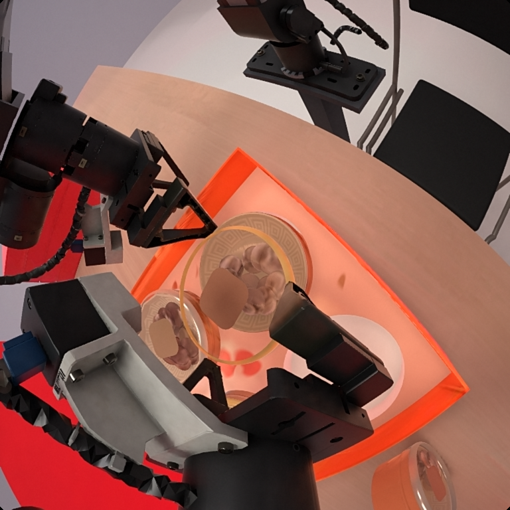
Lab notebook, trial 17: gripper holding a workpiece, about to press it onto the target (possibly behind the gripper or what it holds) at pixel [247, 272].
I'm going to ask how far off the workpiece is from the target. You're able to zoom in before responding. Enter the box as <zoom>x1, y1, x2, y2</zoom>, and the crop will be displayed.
<zoom>120, 170, 430, 480</zoom>
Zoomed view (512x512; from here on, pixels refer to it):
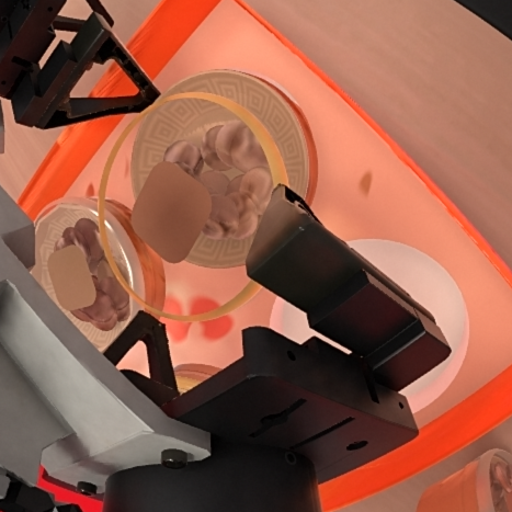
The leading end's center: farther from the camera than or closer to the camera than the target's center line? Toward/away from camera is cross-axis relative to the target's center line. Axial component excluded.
farther
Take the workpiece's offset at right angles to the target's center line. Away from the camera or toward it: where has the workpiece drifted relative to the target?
Away from it
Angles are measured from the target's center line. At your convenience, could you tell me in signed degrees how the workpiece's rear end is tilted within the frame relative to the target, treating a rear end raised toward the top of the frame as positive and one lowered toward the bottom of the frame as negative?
+6°
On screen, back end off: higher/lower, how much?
Higher, 6°
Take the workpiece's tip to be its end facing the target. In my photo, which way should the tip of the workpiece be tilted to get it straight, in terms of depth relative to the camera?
Away from the camera
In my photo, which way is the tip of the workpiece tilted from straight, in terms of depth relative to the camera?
Toward the camera
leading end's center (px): (190, 206)
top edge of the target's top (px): (204, 70)
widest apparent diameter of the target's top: 199 px
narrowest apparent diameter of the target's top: 177 px
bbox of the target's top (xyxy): [131, 69, 307, 268]
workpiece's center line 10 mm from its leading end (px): (178, 205)
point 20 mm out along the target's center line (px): (190, 167)
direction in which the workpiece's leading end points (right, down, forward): [0.52, 0.18, 0.84]
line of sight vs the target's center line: 28 degrees
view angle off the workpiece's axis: 36 degrees
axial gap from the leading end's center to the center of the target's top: 0.0156 m
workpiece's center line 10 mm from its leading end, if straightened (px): (179, 208)
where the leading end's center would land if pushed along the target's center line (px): (204, 204)
